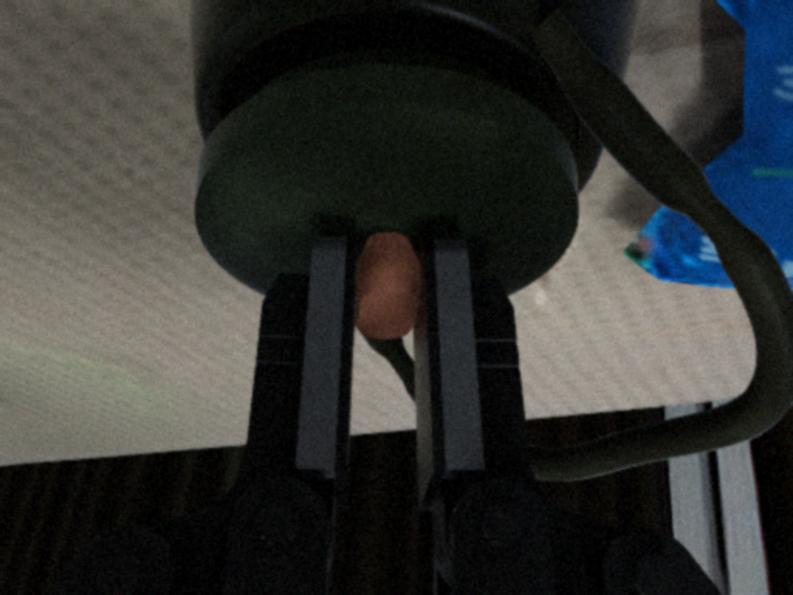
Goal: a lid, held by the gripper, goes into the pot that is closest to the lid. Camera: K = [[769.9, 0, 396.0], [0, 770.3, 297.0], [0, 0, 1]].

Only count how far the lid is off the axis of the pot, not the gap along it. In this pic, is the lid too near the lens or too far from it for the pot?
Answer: Too near

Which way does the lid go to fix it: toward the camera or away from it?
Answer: Away from the camera, 4.0 mm.

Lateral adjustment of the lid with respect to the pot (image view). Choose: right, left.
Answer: Right

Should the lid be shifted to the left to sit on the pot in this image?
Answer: No

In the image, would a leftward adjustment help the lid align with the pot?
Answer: No

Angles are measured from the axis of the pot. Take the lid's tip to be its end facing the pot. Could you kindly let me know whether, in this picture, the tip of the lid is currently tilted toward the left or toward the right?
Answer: The tip is tilted toward the left.

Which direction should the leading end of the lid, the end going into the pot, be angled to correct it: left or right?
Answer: right

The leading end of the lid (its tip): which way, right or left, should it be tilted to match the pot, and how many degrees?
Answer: Right, 6°
